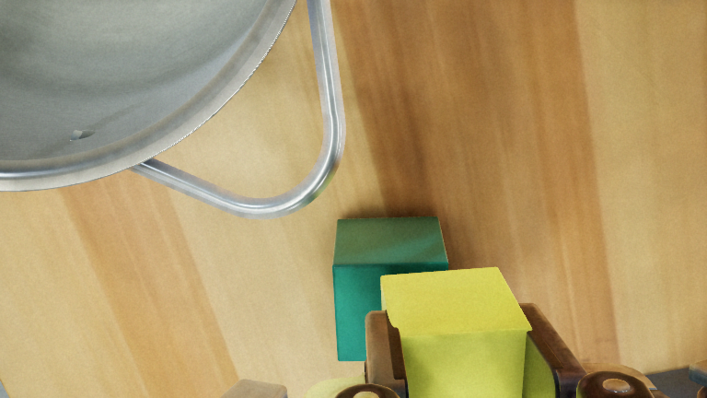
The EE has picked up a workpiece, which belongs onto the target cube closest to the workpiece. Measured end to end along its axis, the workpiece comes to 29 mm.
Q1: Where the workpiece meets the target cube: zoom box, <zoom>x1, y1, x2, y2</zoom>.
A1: <zoom>220, 8, 610, 398</zoom>
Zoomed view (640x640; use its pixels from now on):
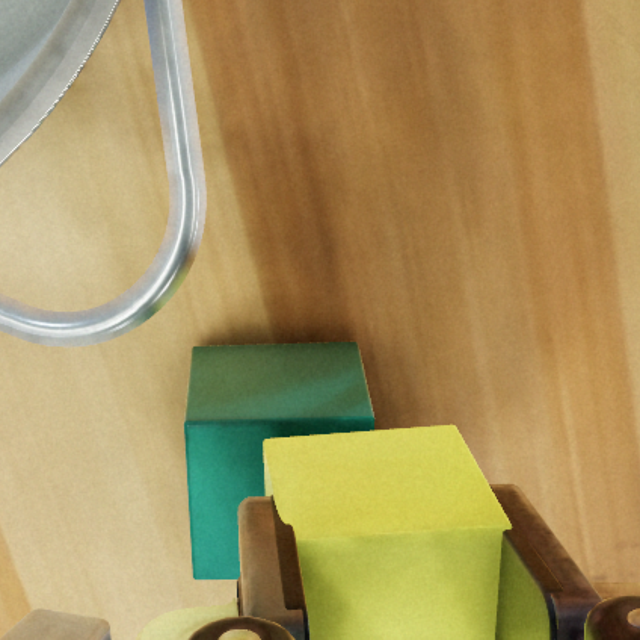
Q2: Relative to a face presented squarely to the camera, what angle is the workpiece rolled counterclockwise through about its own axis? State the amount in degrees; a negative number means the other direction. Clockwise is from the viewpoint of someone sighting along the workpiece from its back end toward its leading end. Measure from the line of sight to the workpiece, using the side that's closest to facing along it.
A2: -16
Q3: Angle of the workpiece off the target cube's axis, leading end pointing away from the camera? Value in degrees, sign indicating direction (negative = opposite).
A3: 1
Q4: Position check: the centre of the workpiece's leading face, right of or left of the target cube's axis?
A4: Right
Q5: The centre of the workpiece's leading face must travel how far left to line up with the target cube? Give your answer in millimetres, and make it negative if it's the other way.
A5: 12.0
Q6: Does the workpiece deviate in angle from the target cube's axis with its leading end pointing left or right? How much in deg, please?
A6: Left, 5°
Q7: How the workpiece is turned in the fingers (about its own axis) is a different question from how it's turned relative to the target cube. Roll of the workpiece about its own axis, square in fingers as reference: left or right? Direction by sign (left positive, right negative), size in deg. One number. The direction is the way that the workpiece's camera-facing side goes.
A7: 1
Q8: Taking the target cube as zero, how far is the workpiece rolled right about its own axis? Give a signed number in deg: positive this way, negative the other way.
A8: -1
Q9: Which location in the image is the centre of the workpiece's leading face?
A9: (360,514)
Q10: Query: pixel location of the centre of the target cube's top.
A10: (280,502)
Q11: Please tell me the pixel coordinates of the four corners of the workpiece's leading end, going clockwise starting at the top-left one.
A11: (262,437), (455,422), (452,587), (269,602)
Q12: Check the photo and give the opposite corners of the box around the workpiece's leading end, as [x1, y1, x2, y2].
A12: [262, 422, 455, 602]
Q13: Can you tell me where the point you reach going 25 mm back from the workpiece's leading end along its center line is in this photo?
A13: (392,611)
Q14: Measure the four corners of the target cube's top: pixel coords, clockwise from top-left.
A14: (182,421), (376,416), (374,579), (191,582)
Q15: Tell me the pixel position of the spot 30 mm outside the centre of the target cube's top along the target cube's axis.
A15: (287,622)
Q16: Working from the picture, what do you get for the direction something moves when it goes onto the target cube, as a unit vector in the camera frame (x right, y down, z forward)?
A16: [0.02, -0.38, 0.92]
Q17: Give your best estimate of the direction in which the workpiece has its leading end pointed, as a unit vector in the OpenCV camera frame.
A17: [-0.06, -0.35, 0.93]
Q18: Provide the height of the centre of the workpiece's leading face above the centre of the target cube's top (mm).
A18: 5.0 mm
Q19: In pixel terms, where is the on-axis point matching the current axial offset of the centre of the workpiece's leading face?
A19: (281,520)
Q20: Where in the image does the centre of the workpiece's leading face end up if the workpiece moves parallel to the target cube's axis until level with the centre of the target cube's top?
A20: (357,497)
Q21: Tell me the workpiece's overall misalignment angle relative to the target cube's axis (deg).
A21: 5°
